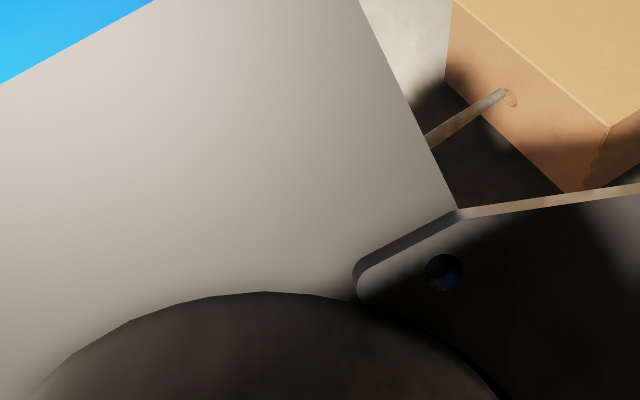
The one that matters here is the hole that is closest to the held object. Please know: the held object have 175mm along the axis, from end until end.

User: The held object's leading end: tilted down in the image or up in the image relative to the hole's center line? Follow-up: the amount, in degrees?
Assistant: up, 4°
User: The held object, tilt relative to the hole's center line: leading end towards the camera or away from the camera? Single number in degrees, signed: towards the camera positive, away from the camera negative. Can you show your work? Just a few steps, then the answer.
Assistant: If it were straight, the held object would be seen about 58° from end-on
It's seen about 53° from end-on
Its tail end leans 58 - 53 = 5° towards the camera, so its leading end points away from the camera
So: -5
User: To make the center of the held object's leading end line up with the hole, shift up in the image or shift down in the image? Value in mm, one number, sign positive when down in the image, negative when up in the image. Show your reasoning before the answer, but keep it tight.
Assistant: Leading end at [501, 92], hole at [510, 98]
Gap along the axis ≈ 1.0 mm
Pushed straight in, it lands at [504, 90]
Its miss has a component of 9.3 px up in the image
Scale that way ≈ 3.41 px/mm
Offset = 9.3 / 3.41 = 2.7 mm
So: 2.7
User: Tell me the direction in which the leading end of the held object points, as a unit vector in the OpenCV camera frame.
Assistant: [0.79, -0.52, 0.33]
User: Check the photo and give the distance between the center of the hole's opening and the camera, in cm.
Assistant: 20.1 cm
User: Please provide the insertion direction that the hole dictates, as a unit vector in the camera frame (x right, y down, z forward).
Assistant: [0.84, -0.48, 0.24]
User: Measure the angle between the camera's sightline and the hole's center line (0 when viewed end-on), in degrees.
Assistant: 58°
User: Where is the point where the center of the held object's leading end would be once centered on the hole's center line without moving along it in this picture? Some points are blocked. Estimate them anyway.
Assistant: [507, 99]
